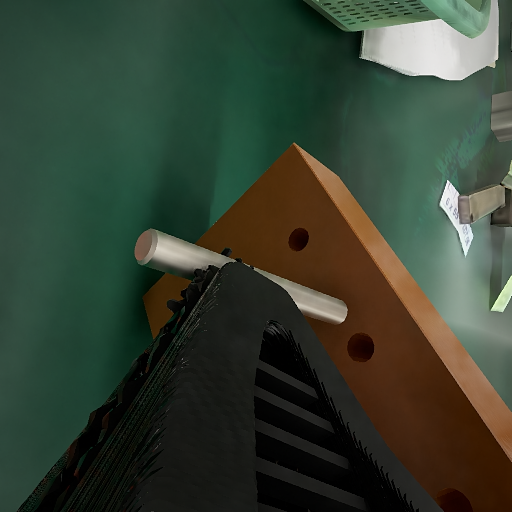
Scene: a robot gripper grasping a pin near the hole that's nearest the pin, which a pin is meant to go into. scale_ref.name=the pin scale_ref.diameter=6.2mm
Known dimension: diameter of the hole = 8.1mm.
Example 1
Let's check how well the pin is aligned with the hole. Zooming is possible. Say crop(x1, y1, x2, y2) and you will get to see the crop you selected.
crop(280, 250, 420, 390)
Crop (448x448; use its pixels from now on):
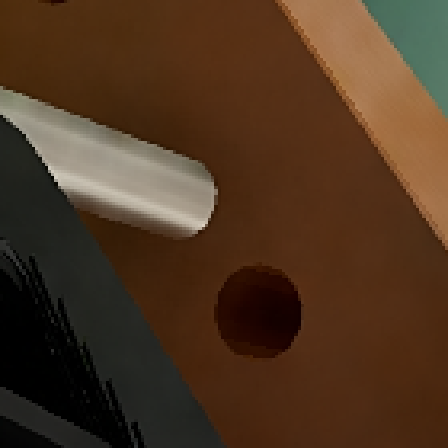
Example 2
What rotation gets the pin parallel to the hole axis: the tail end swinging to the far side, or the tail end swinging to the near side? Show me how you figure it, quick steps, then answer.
Leading end at (185, 200)
10 mm back along its center line: (106, 172)
If it were straight, that would be at (113, 176)
The difference has a component of 7.9 px to the far side
At about 11.75 px/mm, that's 7.9 / 11.75 = 0.7 mm
Its tail end leans asin(0.7 / 10) = 4° that way, so its leading end points to the near side
Answer: Near side
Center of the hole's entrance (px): (257, 311)
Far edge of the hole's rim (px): (216, 299)
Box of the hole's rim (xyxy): [215, 264, 301, 360]
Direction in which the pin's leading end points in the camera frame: [0.69, 0.28, 0.67]
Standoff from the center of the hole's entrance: 16.0 mm
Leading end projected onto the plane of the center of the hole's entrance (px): (282, 232)
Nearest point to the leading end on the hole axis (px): (157, 288)
